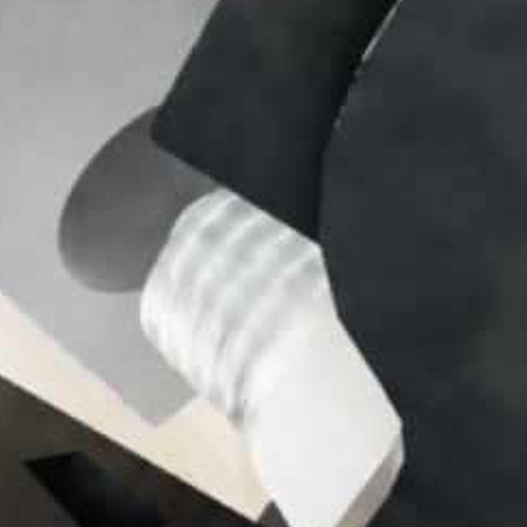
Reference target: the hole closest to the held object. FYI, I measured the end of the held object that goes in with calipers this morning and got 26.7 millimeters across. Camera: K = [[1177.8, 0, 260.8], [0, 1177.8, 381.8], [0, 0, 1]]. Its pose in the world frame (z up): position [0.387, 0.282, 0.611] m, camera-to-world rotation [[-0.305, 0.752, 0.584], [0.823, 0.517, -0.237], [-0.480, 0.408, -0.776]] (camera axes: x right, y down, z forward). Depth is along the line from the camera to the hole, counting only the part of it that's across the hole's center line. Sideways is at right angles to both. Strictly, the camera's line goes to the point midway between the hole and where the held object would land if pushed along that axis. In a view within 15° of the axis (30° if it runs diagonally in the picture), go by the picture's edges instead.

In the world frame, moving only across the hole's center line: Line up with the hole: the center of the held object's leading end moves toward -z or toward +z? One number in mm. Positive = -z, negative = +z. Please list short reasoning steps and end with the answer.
Move to the right ≈ -0.1 mm, along [-0.74, 0.30, -0.60]
Move away from the viewer ≈ -4.7 mm, along [0.66, 0.21, -0.72]
z: -0.1 × -0.6 + -4.7 × -0.72 = 3.4 mm
So: -3.4
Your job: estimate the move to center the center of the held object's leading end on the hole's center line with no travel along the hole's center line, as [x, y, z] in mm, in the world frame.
[-3.0, -1.0, 3.4]
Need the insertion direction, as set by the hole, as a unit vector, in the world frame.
[-0.10, -0.93, -0.35]
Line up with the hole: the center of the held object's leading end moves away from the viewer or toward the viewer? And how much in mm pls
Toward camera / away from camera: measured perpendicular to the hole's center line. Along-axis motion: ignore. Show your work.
Leading end at [192, 220], hole at [172, 196]
Gap along the axis ≈ 1.0 mm
Pushed straight in, it lands at [188, 214]
Its miss has a component of 24.2 px away from the viewer
Scale that way ≈ 5.21 px/mm
Offset = 24.2 / 5.21 = 4.6 mm
So: 4.6 mm toward
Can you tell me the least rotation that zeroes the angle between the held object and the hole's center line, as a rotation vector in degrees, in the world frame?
[5, 1, -4]
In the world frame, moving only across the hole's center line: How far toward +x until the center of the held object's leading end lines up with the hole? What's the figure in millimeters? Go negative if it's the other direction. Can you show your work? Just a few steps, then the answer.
Move to the right ≈ -0.1 mm, along [-0.74, 0.30, -0.60]
Move away from the viewer ≈ -4.7 mm, along [0.66, 0.21, -0.72]
x: -0.1 × -0.74 + -4.7 × 0.66 = -3.0 mm
So: -3.0
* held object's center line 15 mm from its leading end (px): [279, 299]
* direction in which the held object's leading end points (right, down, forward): [-0.65, -0.63, 0.43]
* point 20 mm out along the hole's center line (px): [276, 319]
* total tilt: 6°
